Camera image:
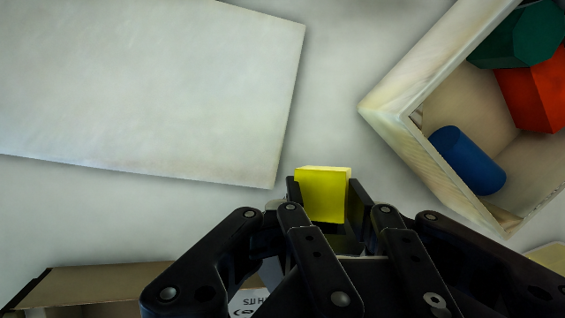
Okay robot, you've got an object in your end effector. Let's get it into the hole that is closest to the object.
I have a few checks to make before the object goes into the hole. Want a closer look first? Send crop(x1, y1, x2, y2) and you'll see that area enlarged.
crop(250, 150, 380, 280)
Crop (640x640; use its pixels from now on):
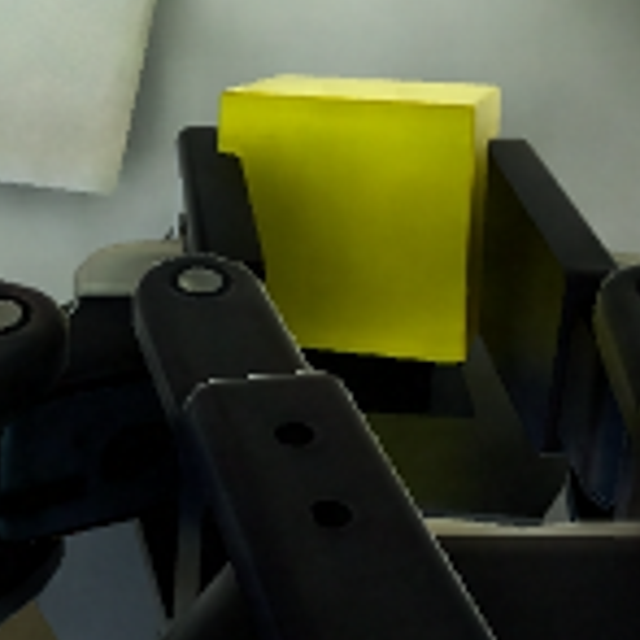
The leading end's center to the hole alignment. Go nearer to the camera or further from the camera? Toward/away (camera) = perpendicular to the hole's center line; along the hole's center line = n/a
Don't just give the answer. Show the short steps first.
Leading end at [358, 321], hole at [331, 344]
Gap along the axis ≈ 6.7 mm
Pushed straight in, it lands at [354, 369]
Its miss has a component of 22.3 px nearer to the camera
Scale that way ≈ 3.66 px/mm
Offset = 22.3 / 3.66 = 6.1 mm
=> further
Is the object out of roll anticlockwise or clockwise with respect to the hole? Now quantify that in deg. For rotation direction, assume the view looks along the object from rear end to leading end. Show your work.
Across its leading end, its midline runs from [244, 309] to [479, 335]
Matched to the hole, that would run from [240, 316] to [477, 326]
So it's rolled about 16° clockwise
=> clockwise, 16 degrees
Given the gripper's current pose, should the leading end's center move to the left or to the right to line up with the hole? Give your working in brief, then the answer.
Leading end at [358, 321], hole at [331, 344]
Gap along the axis ≈ 6.7 mm
Pushed straight in, it lands at [354, 369]
Its miss has a component of 25.4 px to the right
Scale that way ≈ 7.86 px/mm
Offset = 25.4 / 7.86 = 3.2 mm
=> left
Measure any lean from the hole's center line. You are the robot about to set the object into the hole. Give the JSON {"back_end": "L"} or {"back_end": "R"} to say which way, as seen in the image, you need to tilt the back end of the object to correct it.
{"back_end": "R"}
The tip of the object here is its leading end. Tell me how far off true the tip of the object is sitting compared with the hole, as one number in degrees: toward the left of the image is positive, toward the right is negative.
-3°
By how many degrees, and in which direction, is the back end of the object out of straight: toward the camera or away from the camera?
12°, away from the camera
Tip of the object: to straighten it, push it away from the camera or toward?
Away
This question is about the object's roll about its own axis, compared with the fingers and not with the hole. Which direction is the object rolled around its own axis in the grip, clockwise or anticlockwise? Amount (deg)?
clockwise, 22 degrees
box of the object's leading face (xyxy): [211, 284, 490, 368]
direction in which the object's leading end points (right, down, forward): [-0.03, 1.00, 0.06]
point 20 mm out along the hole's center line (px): [343, 202]
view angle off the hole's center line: 63 degrees
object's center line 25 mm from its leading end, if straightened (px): [376, 132]
